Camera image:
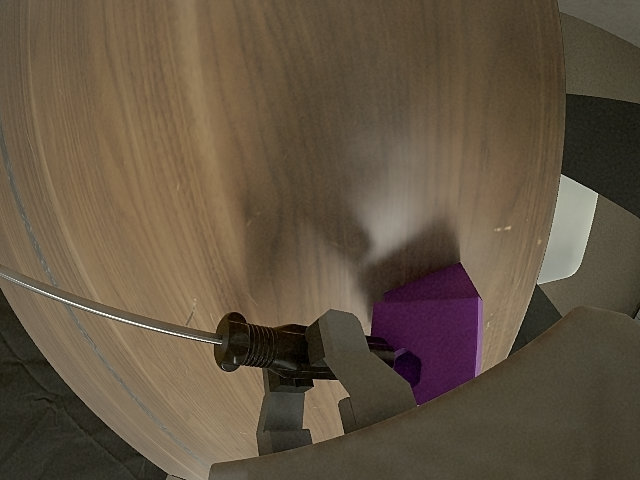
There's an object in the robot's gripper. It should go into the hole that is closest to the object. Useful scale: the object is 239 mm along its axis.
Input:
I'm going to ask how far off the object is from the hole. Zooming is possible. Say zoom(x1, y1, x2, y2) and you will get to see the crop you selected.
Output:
zoom(230, 230, 470, 470)
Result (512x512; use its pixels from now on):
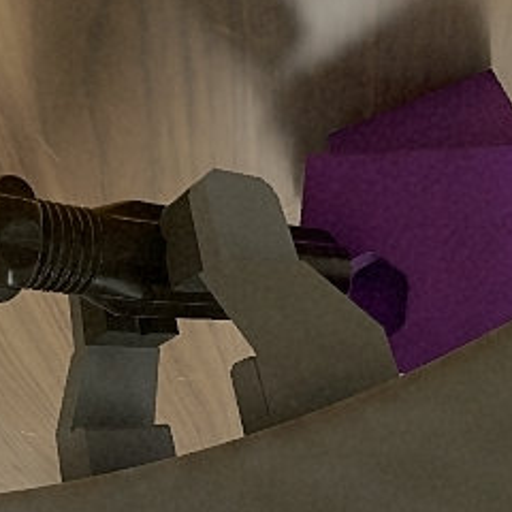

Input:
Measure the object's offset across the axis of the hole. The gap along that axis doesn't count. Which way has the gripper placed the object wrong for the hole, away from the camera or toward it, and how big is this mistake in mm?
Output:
Away from the camera, 9.9 mm.

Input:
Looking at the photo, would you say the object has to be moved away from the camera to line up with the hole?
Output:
No

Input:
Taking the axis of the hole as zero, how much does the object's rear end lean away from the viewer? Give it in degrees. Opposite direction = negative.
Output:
12

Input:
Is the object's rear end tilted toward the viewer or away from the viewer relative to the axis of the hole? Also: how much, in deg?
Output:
away, 12 degrees

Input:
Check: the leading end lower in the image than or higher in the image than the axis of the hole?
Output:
higher

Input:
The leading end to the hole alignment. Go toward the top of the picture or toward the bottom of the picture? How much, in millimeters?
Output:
down, 6.4 mm

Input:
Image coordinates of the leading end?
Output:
(326, 274)

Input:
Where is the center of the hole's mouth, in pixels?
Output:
(365, 299)

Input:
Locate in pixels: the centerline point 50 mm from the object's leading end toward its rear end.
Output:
(161, 261)

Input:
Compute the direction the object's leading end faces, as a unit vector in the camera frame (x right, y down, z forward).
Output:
[0.79, 0.31, 0.53]

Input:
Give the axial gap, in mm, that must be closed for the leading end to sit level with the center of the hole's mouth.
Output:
2.7 mm

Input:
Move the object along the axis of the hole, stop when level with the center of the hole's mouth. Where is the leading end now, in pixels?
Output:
(331, 274)

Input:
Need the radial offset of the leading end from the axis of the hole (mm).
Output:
11.8 mm
